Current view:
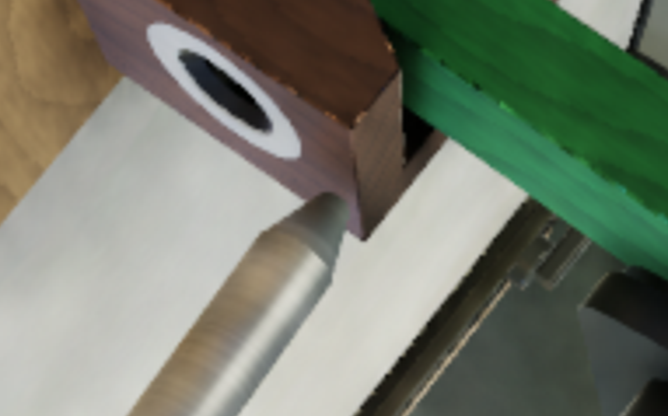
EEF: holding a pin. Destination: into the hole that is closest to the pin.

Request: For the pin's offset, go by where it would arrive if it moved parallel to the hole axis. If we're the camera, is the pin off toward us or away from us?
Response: toward us

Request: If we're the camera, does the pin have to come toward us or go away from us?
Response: away from us

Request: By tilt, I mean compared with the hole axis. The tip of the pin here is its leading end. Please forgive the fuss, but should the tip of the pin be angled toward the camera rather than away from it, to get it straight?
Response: Yes

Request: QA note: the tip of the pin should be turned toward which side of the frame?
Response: Right

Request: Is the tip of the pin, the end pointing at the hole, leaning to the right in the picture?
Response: No

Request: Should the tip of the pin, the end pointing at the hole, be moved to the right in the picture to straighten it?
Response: Yes

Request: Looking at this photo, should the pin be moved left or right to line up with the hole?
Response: It should be moved left.
